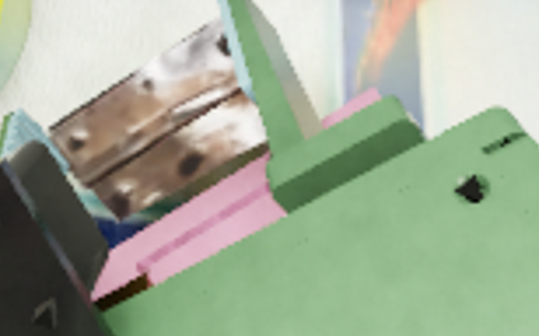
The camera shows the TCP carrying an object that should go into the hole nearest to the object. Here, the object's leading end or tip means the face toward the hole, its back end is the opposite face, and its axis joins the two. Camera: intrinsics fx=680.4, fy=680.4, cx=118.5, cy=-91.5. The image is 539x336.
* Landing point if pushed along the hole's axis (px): [230, 193]
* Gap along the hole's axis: 9.5 mm
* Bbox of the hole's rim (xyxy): [137, 140, 348, 267]
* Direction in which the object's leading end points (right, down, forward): [0.58, 0.81, 0.09]
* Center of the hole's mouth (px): [239, 204]

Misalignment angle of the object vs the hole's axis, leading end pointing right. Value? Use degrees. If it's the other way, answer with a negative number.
-1

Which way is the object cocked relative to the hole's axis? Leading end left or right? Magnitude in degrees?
Left, 1 degree
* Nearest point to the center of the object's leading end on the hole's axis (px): [220, 180]
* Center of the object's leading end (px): [212, 170]
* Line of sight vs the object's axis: 63 degrees

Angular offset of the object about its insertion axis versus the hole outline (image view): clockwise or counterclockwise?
clockwise

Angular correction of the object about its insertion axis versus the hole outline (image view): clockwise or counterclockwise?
counterclockwise
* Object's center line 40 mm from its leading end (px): [136, 67]
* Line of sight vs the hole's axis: 59 degrees
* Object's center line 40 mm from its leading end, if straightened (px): [134, 69]

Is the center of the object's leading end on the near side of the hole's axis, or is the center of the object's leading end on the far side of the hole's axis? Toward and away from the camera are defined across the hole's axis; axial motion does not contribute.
Far side

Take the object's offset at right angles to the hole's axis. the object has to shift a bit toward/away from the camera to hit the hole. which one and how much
toward, 7.7 mm
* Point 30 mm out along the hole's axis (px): [180, 127]
